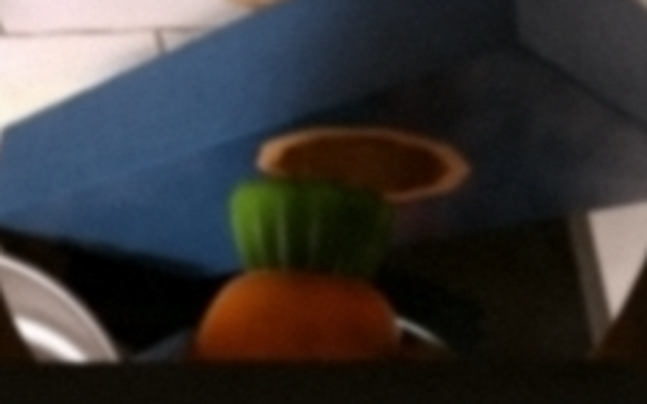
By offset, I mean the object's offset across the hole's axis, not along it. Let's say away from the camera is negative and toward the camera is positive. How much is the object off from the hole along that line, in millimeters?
+4.6 mm
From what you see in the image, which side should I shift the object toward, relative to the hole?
The right
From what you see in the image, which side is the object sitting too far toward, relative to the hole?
The left
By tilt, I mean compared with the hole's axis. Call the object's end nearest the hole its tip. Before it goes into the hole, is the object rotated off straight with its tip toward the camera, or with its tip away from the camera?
It's rotated with its tip toward the camera.
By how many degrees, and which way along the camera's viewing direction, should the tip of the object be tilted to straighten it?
5° away from the camera
